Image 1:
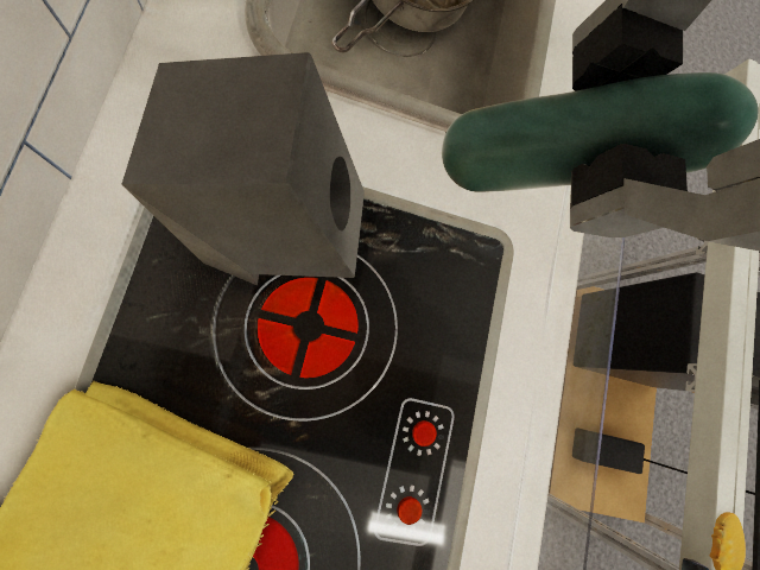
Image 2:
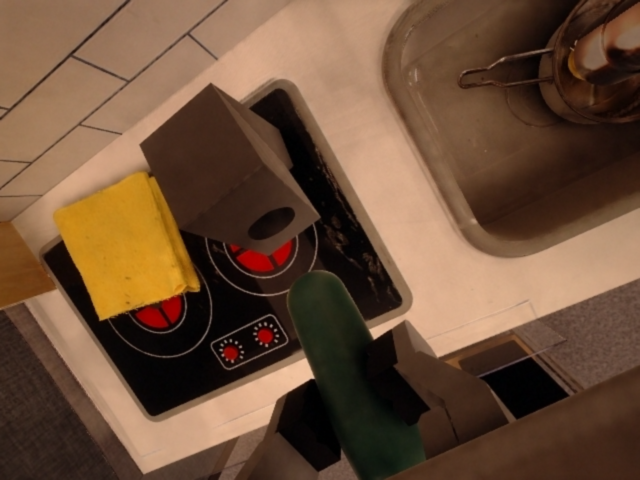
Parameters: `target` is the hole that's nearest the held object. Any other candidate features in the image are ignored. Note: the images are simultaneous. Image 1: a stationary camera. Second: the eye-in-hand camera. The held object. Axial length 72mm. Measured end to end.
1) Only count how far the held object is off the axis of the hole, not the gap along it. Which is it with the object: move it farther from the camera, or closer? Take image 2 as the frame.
Move it farther from the camera, 14.9 mm.
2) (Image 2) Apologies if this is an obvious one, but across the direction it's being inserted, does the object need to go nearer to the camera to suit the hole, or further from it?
further
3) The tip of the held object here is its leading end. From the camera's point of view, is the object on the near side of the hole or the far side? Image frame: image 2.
The near side.
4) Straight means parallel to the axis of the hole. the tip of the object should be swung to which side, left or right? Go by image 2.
left
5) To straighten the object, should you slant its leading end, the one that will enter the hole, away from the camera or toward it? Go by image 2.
toward
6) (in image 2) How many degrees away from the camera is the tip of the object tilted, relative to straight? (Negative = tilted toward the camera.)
12.6°
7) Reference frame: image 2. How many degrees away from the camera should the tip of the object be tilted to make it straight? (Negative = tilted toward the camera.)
-12.6°
